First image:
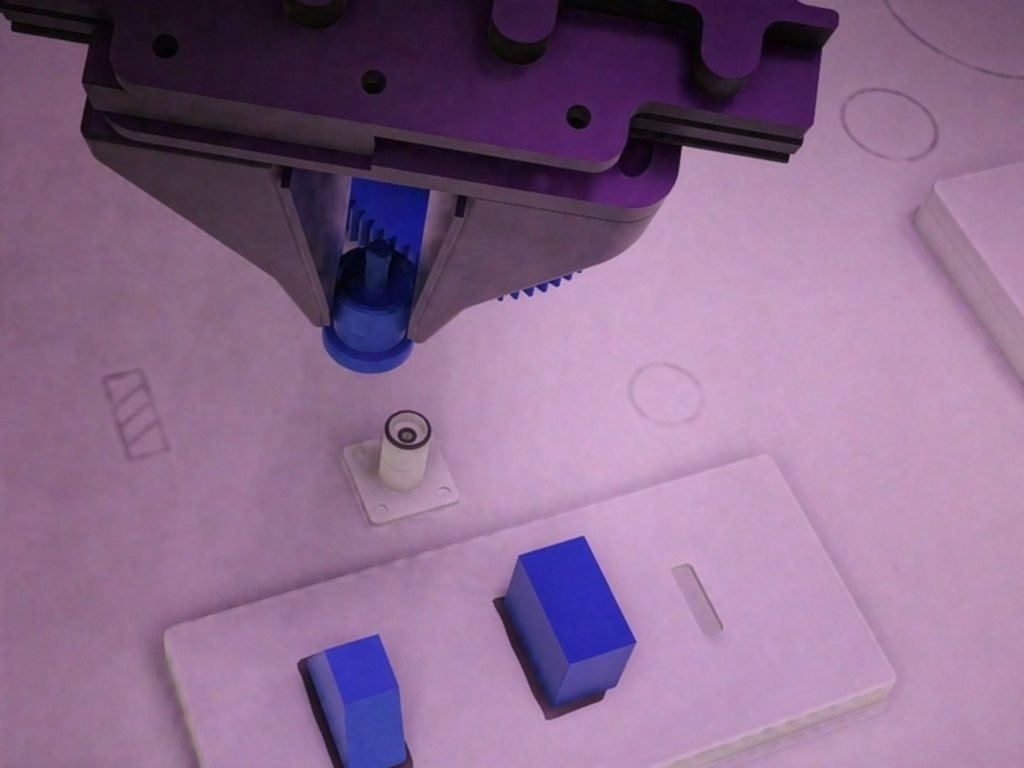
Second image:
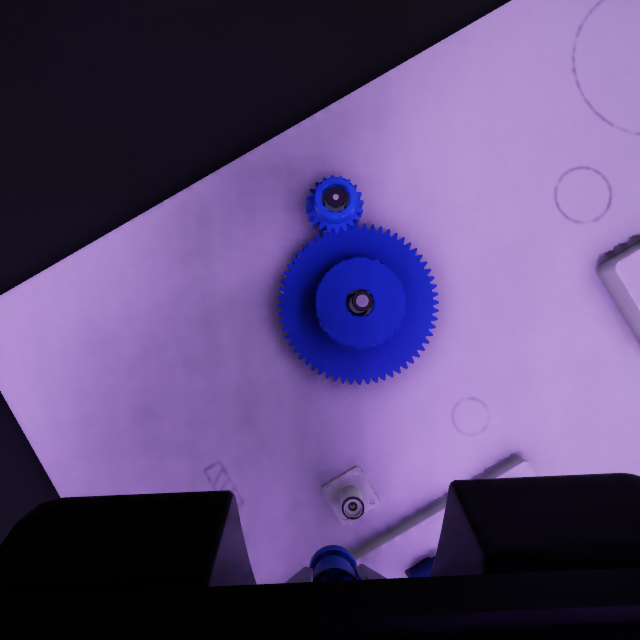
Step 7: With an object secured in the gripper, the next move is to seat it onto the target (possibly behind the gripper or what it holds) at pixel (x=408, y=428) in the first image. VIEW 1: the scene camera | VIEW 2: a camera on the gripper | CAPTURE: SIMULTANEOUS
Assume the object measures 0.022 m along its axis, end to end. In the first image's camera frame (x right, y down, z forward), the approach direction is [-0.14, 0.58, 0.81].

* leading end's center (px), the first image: (368, 338)
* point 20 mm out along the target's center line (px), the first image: (418, 362)
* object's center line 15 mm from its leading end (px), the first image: (375, 278)
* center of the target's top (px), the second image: (353, 508)
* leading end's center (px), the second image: (333, 568)
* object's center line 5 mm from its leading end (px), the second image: (333, 576)
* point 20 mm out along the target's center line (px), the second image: (356, 528)
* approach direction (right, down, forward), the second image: [0.00, 0.03, 1.00]
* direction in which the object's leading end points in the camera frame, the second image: [0.00, 0.03, 1.00]
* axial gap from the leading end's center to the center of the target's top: 33.4 mm
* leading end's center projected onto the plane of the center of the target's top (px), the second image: (330, 527)
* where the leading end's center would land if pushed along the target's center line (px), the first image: (355, 452)
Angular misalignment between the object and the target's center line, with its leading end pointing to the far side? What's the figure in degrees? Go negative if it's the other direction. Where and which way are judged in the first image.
-0.1
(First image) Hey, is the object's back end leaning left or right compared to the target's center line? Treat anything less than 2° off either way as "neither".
neither
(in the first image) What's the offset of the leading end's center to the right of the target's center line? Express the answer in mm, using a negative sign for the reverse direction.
-8.6
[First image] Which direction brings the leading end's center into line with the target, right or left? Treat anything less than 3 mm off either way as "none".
right
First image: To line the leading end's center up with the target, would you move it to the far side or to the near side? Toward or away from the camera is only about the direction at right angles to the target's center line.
far side
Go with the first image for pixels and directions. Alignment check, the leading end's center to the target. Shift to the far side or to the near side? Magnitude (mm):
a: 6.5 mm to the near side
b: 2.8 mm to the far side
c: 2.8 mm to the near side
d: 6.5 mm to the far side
d
